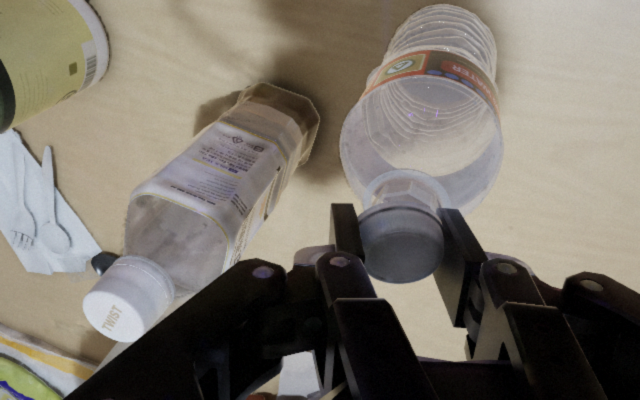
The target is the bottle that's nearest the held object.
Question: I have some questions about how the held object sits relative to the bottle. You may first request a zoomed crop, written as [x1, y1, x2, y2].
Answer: [300, 140, 460, 300]
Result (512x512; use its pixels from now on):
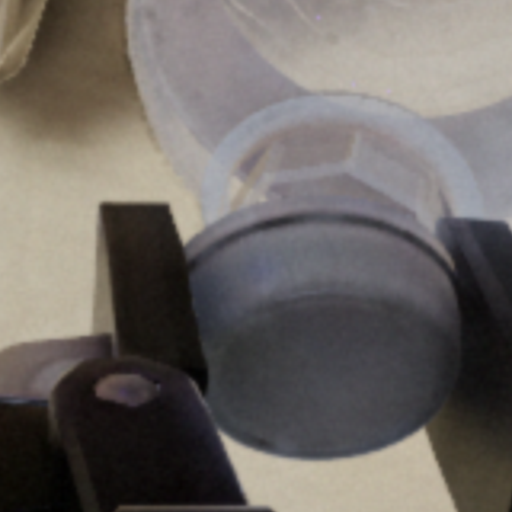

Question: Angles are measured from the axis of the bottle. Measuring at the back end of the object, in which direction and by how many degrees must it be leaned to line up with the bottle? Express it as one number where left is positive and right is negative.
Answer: +15°

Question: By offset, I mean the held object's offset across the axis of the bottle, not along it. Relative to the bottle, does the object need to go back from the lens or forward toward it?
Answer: Back from the lens, 2 mm.

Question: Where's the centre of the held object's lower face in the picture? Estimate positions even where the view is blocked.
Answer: (306, 297)

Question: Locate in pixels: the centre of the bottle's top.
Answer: (331, 258)

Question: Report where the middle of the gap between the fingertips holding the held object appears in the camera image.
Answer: (291, 293)

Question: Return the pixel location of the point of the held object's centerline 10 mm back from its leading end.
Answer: (317, 369)

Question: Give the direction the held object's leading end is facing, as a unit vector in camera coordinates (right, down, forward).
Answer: [0.01, -0.63, 0.78]

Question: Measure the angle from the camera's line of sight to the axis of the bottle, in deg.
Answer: 34

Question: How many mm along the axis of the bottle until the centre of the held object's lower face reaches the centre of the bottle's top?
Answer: 11 mm

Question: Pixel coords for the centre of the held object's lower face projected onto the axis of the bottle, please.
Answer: (318, 315)

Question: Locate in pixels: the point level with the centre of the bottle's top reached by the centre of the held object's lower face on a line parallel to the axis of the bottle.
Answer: (320, 240)

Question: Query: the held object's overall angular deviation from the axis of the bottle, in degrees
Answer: 16
